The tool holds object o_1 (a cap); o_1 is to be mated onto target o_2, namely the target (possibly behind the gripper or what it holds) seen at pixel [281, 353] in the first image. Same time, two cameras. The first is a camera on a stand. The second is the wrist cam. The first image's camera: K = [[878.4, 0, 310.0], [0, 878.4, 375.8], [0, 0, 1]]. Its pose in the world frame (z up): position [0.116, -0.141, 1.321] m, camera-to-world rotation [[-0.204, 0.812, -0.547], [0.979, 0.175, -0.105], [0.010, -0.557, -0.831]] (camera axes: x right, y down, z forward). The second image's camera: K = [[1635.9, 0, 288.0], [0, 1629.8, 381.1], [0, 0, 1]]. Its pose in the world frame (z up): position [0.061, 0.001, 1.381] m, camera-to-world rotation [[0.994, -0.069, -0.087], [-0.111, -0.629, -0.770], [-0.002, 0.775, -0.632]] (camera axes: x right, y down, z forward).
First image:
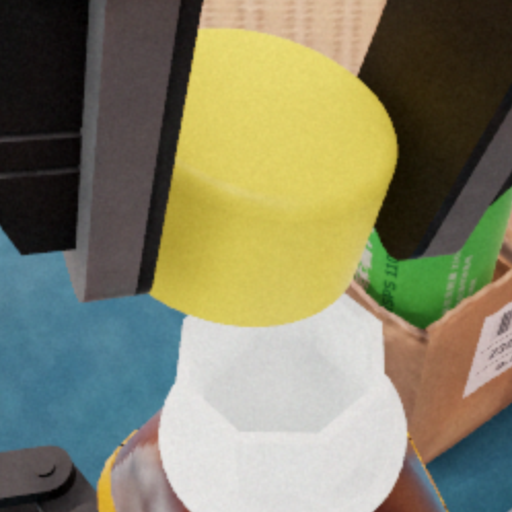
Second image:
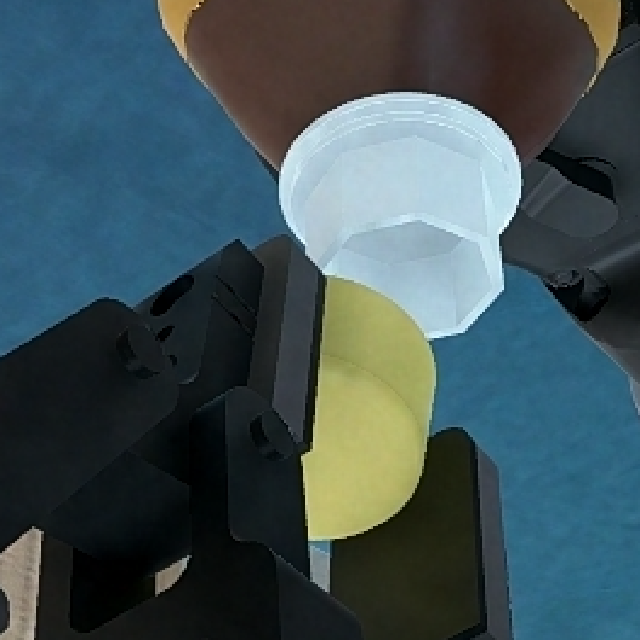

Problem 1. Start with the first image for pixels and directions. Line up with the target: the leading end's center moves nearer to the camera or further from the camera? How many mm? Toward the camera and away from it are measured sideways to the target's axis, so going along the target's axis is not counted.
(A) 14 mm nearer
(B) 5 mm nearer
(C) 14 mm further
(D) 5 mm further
A
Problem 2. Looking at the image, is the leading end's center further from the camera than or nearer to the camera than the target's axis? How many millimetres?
14 mm further
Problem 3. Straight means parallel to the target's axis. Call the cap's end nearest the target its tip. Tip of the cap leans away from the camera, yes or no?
No
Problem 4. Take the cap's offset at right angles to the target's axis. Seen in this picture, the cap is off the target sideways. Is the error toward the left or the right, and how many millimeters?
Toward the left, 5 mm
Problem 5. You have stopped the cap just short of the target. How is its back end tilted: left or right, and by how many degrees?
Right, 14°
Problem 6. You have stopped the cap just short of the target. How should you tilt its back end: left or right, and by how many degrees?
Left, 14°
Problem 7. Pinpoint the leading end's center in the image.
[233, 228]
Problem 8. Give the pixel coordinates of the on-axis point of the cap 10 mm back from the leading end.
[249, 162]
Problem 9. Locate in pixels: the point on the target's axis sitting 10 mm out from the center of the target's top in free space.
[279, 299]
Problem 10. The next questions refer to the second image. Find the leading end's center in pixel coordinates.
[318, 369]
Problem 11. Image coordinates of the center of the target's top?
[405, 282]
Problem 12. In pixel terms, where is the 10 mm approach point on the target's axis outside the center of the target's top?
[408, 341]
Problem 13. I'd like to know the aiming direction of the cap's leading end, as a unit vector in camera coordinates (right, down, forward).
[0.15, -0.62, 0.77]
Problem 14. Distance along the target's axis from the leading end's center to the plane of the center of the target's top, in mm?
6 mm
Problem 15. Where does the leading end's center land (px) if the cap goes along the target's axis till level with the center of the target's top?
[317, 332]
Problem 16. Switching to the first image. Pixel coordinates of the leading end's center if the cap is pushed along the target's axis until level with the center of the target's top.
[236, 264]
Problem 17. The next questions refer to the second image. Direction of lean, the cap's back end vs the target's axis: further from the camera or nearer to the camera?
nearer
